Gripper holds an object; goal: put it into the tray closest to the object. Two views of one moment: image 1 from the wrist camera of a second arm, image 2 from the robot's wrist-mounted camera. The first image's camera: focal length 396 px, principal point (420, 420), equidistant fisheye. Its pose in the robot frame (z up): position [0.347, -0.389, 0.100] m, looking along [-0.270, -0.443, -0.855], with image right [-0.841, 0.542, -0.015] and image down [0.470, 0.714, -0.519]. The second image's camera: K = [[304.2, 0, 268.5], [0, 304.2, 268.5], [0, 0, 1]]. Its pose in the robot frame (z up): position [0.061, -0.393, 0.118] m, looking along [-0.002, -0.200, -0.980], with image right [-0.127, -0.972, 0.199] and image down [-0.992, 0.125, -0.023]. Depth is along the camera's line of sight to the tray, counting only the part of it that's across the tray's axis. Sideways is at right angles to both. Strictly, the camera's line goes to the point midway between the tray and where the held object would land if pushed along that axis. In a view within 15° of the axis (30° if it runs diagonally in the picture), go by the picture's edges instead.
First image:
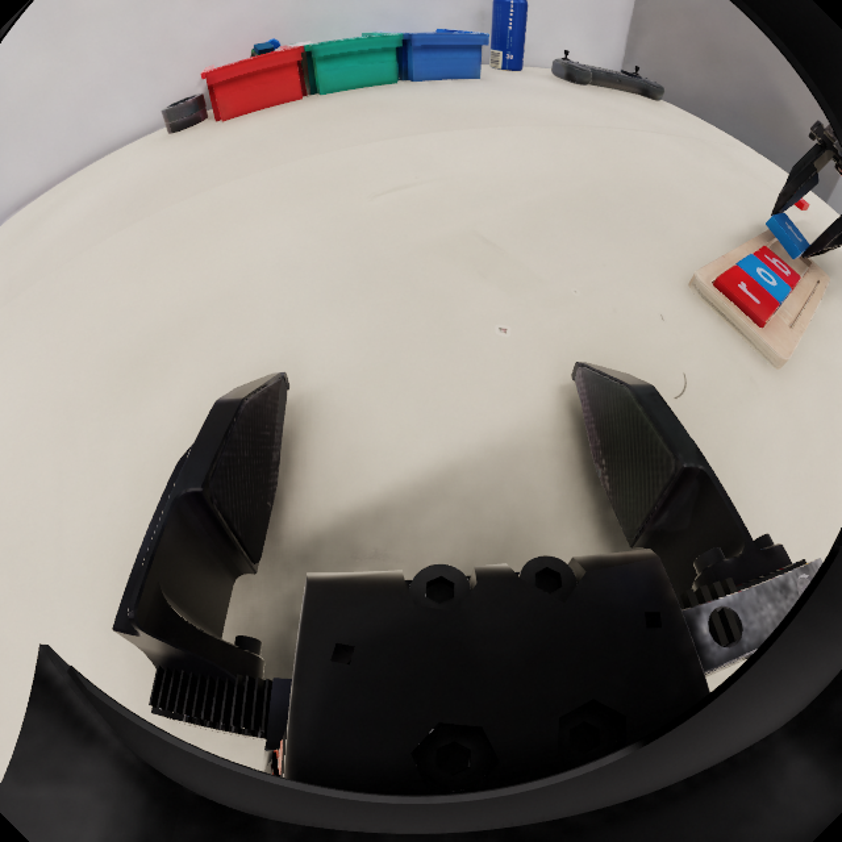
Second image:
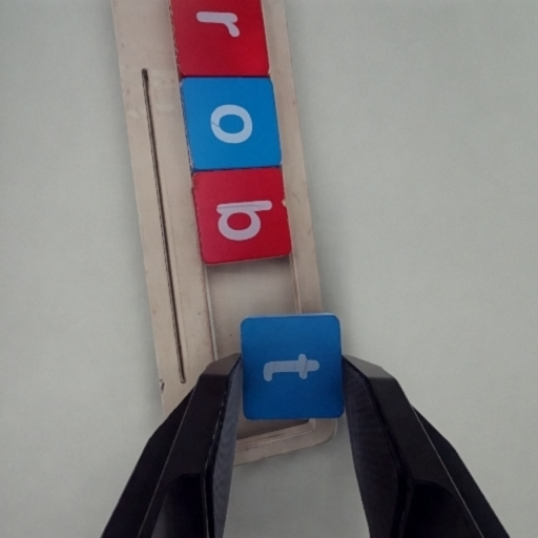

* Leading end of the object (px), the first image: (785, 239)
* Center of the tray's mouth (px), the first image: (788, 256)
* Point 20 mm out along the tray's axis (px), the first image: (801, 234)
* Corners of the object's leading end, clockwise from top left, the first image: (764, 223), (777, 219), (804, 254), (793, 260)
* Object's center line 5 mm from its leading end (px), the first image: (789, 234)
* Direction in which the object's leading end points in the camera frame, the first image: [-0.06, 0.31, 0.95]
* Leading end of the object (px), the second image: (290, 360)
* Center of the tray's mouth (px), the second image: (260, 348)
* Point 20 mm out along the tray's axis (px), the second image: (271, 363)
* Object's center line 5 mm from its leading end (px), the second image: (291, 364)
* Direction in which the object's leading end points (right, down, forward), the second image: [0.04, 0.06, 1.00]
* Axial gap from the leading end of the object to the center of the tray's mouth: 7.8 mm
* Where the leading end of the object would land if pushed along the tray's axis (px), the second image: (285, 354)
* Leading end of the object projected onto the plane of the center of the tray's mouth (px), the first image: (780, 247)
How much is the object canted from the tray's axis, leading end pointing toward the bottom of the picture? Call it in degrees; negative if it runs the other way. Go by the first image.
-13
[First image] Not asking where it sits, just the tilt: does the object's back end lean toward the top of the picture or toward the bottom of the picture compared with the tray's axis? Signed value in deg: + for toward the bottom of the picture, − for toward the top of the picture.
13
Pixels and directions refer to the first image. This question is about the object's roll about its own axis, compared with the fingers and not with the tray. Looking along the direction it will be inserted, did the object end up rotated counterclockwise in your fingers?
Yes
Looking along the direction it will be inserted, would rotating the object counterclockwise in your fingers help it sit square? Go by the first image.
No
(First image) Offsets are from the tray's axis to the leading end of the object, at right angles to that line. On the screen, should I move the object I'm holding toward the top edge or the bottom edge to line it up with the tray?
bottom
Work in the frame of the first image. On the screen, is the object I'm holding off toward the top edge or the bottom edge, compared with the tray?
top
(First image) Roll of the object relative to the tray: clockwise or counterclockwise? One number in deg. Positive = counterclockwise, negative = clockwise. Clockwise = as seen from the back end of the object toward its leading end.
-5
